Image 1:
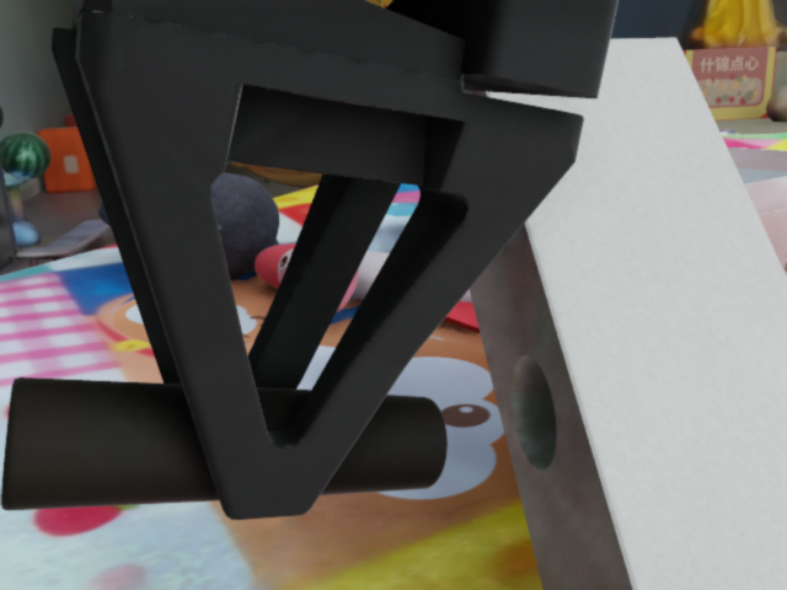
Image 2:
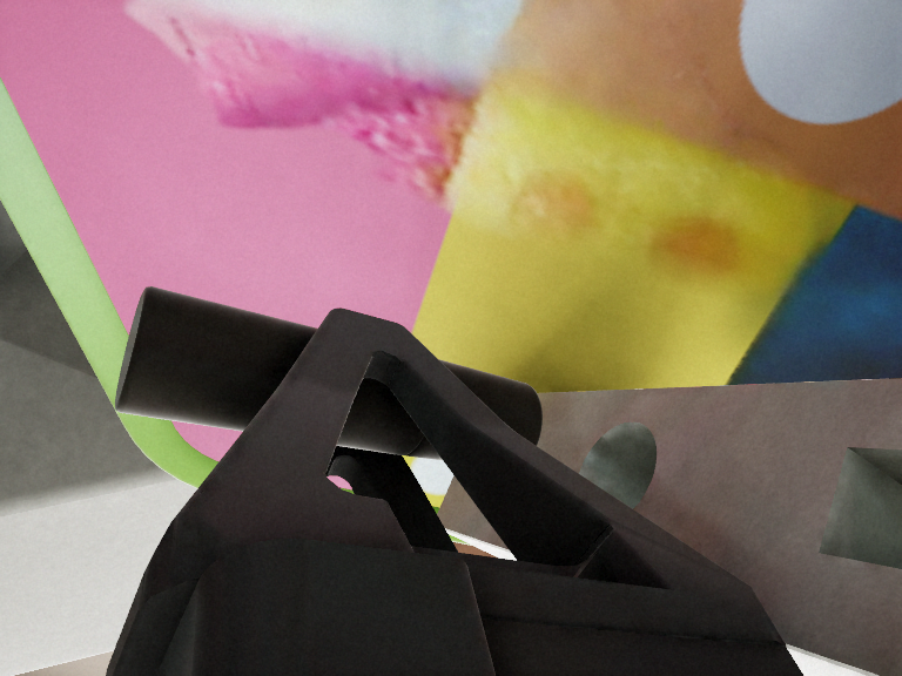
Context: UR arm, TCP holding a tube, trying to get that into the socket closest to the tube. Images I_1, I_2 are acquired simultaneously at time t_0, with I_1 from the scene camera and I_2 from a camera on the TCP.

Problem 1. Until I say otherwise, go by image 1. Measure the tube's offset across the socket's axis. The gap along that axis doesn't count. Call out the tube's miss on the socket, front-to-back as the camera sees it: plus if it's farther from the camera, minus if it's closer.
-1.6 mm

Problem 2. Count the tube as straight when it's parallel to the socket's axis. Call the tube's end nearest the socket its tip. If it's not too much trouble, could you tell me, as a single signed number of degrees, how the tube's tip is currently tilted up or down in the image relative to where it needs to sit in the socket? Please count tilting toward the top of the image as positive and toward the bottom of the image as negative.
-6.6°

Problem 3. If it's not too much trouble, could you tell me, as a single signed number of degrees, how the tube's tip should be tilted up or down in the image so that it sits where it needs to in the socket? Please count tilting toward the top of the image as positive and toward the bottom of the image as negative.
+6.6°

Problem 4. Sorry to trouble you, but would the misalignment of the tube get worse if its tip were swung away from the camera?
Yes

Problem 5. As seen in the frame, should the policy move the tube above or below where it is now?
Above

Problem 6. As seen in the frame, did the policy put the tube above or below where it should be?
Below

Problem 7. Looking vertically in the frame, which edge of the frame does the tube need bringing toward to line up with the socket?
The top edge
